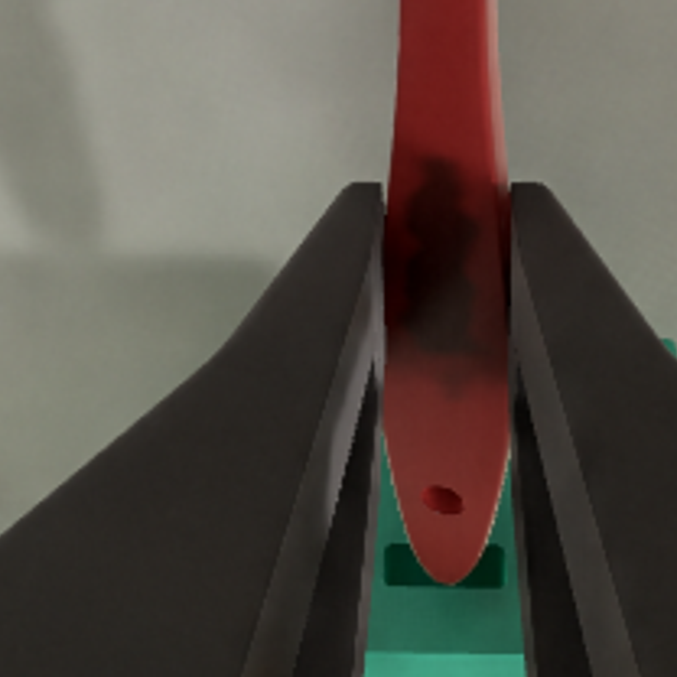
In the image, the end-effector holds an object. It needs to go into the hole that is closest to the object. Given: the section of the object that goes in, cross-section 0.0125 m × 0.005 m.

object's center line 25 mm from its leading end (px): (448, 408)
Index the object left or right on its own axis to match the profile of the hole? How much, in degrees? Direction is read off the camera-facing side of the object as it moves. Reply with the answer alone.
14 degrees right
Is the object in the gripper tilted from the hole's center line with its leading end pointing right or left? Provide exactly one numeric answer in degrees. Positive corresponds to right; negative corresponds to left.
0
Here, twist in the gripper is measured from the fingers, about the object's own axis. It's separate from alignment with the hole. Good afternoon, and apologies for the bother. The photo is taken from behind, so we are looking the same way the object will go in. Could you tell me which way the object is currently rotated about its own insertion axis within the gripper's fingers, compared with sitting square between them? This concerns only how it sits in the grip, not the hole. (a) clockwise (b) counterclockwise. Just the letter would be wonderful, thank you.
a
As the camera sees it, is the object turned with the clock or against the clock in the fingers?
with
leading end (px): (449, 565)
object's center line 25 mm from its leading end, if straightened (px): (450, 379)
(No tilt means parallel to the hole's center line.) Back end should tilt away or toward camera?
away
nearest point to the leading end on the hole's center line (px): (444, 547)
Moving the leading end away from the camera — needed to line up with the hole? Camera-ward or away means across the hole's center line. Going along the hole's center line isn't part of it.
yes
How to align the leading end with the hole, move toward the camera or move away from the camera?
away
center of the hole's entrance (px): (444, 565)
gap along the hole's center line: 2.6 mm
